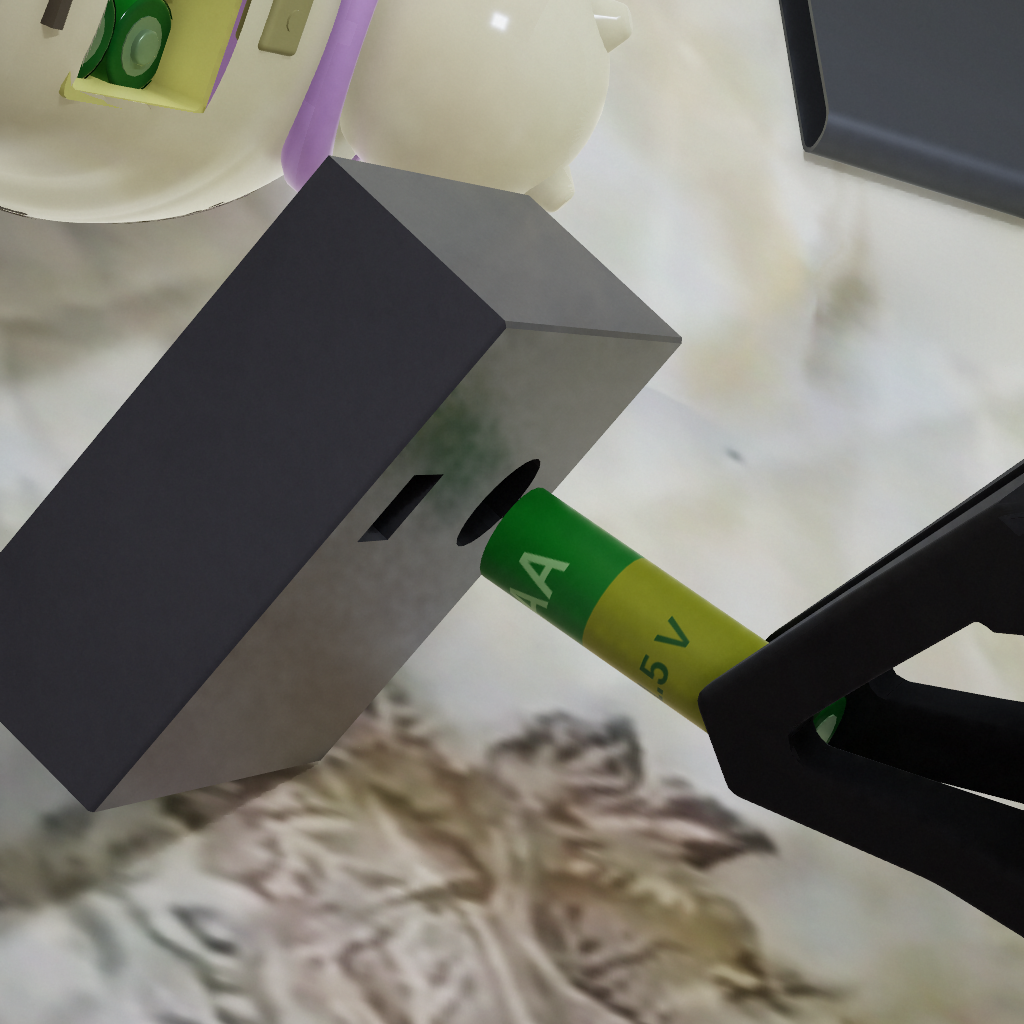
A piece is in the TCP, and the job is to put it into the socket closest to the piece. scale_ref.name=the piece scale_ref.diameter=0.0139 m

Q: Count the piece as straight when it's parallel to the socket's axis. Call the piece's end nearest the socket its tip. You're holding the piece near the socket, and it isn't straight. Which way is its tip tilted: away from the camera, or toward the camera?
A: away

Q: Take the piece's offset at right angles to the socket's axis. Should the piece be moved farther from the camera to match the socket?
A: Yes

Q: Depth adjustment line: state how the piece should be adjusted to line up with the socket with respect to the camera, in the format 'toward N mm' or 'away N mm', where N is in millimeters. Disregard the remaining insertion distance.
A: away 5.0 mm

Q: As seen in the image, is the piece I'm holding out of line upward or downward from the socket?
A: downward

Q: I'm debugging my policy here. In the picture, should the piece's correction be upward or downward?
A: Upward

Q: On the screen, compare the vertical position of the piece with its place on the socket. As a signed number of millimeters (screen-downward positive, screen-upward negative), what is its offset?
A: +1.7 mm

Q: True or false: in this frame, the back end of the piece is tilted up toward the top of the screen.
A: True

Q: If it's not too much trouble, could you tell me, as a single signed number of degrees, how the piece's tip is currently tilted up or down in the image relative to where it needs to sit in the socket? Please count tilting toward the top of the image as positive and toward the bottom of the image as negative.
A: -9°

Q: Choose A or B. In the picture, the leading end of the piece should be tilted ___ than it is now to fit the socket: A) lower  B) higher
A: B
